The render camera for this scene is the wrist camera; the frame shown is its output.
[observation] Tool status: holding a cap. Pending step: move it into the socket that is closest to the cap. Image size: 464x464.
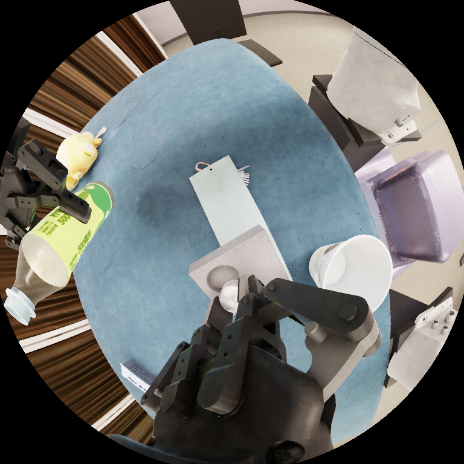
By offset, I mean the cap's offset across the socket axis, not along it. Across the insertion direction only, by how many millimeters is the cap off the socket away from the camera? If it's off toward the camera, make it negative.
+11.4 mm
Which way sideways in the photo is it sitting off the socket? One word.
right
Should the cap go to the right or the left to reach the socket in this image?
The left
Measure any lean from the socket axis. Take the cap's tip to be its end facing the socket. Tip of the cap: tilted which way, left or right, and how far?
14° to the right
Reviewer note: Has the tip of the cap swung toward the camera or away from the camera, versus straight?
The tip has swung 16° away from the camera.
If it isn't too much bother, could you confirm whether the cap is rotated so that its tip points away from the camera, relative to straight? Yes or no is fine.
Yes
